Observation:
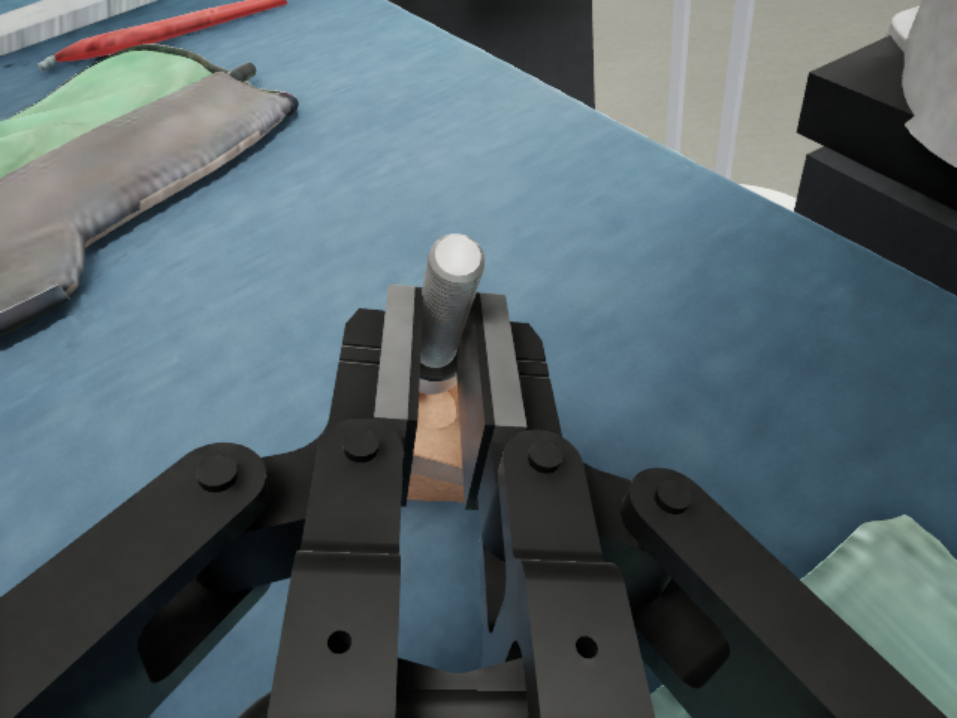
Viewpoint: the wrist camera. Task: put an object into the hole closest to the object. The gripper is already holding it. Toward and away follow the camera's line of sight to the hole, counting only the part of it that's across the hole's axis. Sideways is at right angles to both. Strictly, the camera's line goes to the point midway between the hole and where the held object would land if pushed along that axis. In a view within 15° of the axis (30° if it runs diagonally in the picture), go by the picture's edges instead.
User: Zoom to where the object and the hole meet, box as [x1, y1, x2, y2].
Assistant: [290, 210, 560, 480]
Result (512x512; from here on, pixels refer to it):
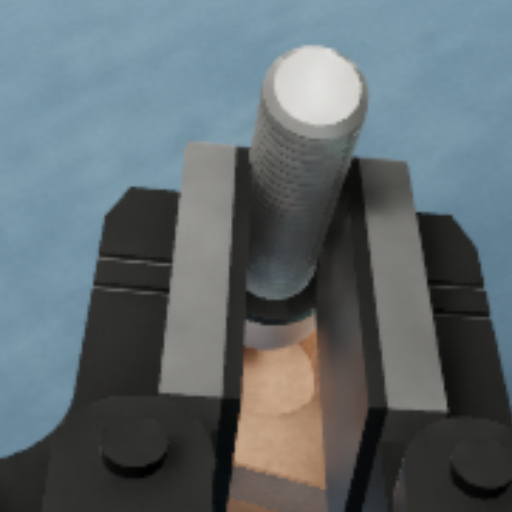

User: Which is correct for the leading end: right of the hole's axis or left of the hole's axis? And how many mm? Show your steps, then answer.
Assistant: Leading end at (265, 292), hole at (269, 355)
Gap along the axis ≈ 20.8 mm
Pushed straight in, it lands at (242, 345)
Its miss has a component of 28.1 px left
Scale that way ≈ 7.19 px/mm
Offset = 28.1 / 7.19 = 3.9 mm
So: left, 3.9 mm

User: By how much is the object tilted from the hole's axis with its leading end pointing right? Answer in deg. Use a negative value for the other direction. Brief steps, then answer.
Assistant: Leading end at (265, 292)
30 mm back along its center line: (292, 184)
If it were straight, that would be at (308, 188)
The difference has a component of 16.3 px left
At about 9.73 px/mm, that's 16.3 / 9.73 = 1.7 mm
Its rear end leans asin(1.7 / 30) = 3° that way, so its leading end points right
So: 3

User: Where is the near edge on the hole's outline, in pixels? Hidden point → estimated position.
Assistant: (245, 409)

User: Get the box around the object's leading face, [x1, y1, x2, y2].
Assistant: [201, 234, 328, 352]

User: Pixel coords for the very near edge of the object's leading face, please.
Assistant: (240, 347)

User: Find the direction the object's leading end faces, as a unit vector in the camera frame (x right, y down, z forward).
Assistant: [-0.16, 0.38, 0.91]

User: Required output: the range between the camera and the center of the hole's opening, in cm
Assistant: 17.9 cm

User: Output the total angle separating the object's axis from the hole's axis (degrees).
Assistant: 3 deg
